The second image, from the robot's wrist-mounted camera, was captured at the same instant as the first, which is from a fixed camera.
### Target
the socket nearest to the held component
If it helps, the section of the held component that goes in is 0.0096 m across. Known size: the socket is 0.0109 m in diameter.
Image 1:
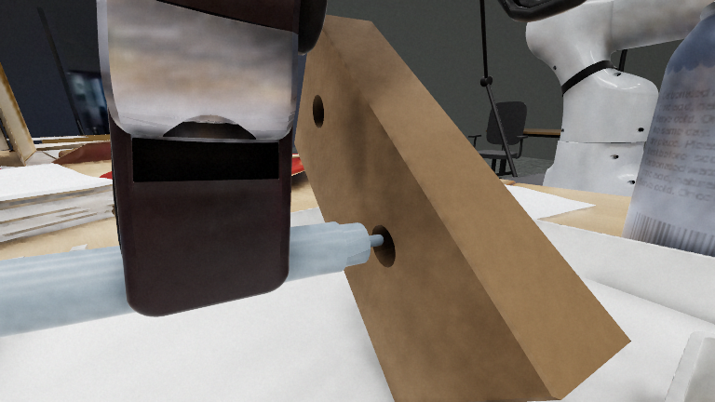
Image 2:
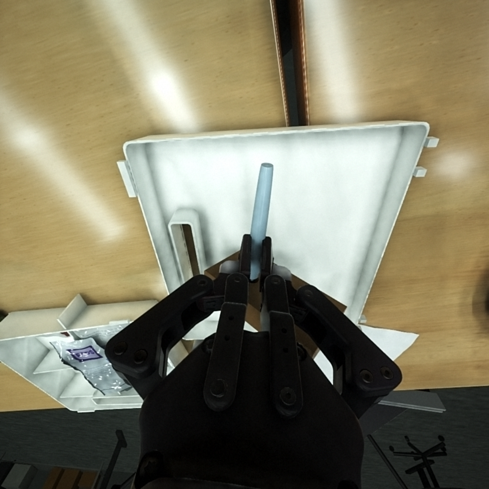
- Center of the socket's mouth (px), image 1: [382, 246]
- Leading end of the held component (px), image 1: [382, 239]
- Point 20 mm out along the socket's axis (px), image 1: [306, 266]
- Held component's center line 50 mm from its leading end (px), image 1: [128, 278]
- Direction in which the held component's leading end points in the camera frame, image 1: [0.87, -0.06, 0.48]
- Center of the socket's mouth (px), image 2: [252, 278]
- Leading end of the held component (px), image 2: [251, 280]
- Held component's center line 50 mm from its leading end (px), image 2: [258, 233]
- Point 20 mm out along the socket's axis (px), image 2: [255, 260]
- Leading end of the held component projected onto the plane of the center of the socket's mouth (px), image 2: [251, 280]
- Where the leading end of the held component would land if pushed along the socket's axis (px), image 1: [383, 239]
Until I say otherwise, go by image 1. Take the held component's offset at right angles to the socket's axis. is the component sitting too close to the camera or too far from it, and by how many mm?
too close to the camera, 1.4 mm
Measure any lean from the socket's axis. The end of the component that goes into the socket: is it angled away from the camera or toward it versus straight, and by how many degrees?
Away from the camera, 4°
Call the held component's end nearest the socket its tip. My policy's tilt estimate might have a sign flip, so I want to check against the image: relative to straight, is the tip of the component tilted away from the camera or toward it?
The tip is tilted away from the camera.
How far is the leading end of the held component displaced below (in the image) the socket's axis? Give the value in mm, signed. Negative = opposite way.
-1.6
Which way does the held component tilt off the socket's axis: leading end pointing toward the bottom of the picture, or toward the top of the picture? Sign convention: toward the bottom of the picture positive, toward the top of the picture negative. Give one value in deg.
5
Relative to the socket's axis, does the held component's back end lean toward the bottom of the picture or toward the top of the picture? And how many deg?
Up, 5°
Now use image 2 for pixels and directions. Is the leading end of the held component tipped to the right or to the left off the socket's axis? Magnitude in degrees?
0°
